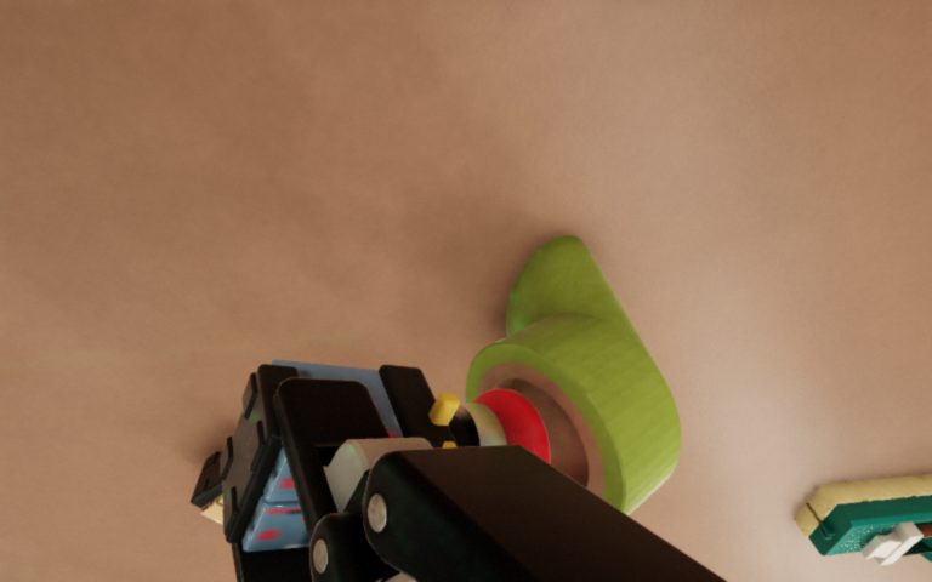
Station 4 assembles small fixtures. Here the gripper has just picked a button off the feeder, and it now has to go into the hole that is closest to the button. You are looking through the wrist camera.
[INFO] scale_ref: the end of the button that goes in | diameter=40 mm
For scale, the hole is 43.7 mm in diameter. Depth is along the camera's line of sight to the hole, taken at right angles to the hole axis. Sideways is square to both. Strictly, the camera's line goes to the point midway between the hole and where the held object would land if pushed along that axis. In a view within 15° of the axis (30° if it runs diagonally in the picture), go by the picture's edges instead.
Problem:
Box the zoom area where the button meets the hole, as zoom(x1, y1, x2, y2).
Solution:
zoom(210, 92, 700, 582)
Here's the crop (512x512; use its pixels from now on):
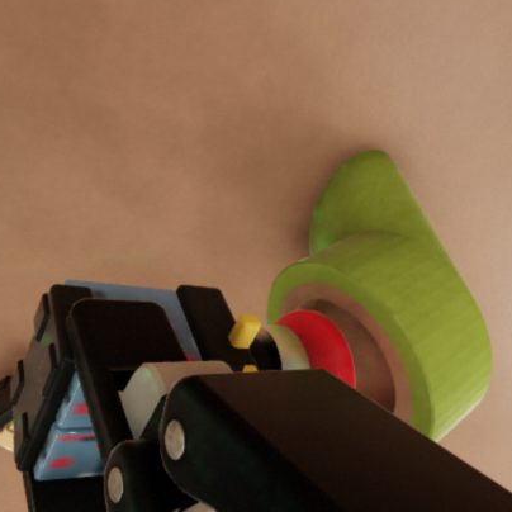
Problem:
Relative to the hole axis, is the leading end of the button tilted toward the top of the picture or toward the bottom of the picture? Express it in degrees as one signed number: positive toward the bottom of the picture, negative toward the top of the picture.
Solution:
24.4
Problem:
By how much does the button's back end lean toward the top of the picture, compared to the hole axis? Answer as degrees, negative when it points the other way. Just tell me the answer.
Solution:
24.4
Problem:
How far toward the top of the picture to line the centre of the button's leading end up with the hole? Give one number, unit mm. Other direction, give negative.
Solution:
-0.3
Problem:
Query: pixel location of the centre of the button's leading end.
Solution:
(315, 378)
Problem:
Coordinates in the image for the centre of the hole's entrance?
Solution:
(337, 365)
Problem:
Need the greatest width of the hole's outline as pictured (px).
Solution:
148
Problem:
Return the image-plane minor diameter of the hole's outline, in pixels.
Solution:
83
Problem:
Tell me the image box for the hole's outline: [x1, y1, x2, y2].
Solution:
[289, 299, 395, 431]
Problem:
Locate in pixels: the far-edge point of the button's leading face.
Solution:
(280, 396)
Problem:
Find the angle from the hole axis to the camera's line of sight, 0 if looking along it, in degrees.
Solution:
54.7
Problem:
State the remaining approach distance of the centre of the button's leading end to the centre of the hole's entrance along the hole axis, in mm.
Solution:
9.3 mm
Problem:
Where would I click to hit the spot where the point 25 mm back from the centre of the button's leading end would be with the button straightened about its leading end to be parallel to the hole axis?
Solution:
(251, 421)
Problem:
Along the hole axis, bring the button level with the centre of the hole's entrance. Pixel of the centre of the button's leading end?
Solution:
(336, 364)
